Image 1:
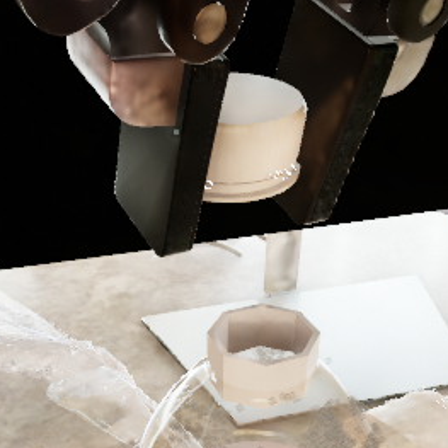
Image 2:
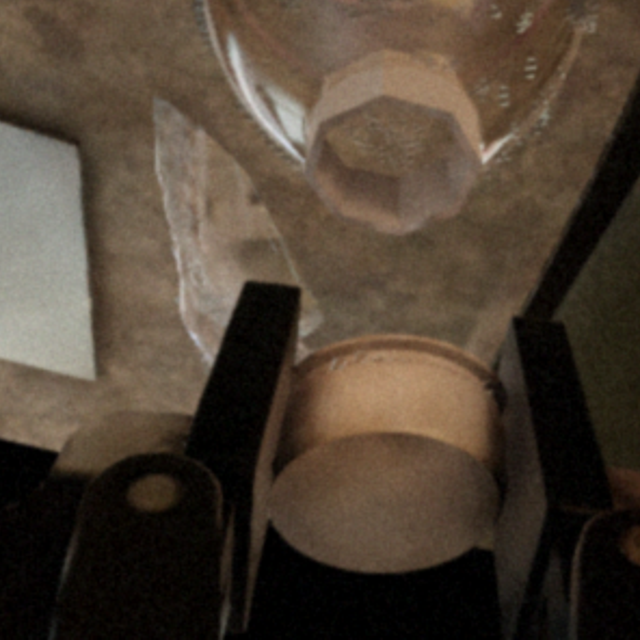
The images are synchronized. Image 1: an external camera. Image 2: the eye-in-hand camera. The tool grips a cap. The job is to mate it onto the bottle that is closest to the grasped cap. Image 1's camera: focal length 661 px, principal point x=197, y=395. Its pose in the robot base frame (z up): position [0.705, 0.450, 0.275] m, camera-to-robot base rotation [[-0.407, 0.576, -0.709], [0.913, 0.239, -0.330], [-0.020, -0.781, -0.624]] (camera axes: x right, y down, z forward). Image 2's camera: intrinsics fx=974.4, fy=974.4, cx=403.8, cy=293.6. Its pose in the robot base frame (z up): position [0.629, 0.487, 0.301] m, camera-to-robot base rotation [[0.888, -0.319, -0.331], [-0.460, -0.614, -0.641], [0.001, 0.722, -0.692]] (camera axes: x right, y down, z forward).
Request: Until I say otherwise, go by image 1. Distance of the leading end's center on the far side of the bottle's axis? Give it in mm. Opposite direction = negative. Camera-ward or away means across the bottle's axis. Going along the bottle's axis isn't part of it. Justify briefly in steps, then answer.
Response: Image 1: leading end at x=224, y=168, bottle at x=263, y=332
Image 2: leading end at x=389, y=418, bottle at x=391, y=170
Let g be the gap along the axis, d the offset away from image 1's camera, and s the offset to the right in image 1
s ≈ -9.2 mm
In image 1 it looks 32.6 mm out along the axis: 0.84 g + 0.55 d + 0.02 s = 32.6
In image 2 it looks 0.2 mm across the axis (right is positive): -0.66 d - 0.75 s = 0.2
Solving: g = 32.4 mm, d = 10.2 mm
Answer: 10.2
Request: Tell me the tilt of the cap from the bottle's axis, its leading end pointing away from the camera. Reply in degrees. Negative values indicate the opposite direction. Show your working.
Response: If it were straight, the cap would be seen about 70° from end-on
It's seen about 66° from end-on
Its rear end leans 70 - 66 = 4° toward the camera, so its leading end points away from the camera
Answer: 4
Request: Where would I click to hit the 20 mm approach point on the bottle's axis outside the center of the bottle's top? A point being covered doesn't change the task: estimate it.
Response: x=267, y=248
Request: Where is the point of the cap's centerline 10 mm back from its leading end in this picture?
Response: x=227, y=118
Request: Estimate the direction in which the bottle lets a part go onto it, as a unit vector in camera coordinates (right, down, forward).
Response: [0.02, 0.78, 0.62]
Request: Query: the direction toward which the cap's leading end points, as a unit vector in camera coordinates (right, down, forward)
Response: [-0.02, 0.73, 0.69]
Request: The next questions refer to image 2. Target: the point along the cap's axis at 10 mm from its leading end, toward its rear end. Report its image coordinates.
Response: x=390, y=482
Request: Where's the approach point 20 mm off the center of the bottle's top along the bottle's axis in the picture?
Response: x=390, y=271
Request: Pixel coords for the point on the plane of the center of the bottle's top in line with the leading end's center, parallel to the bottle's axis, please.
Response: x=391, y=241
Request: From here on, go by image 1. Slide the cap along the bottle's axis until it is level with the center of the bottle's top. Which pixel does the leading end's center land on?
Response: x=223, y=307
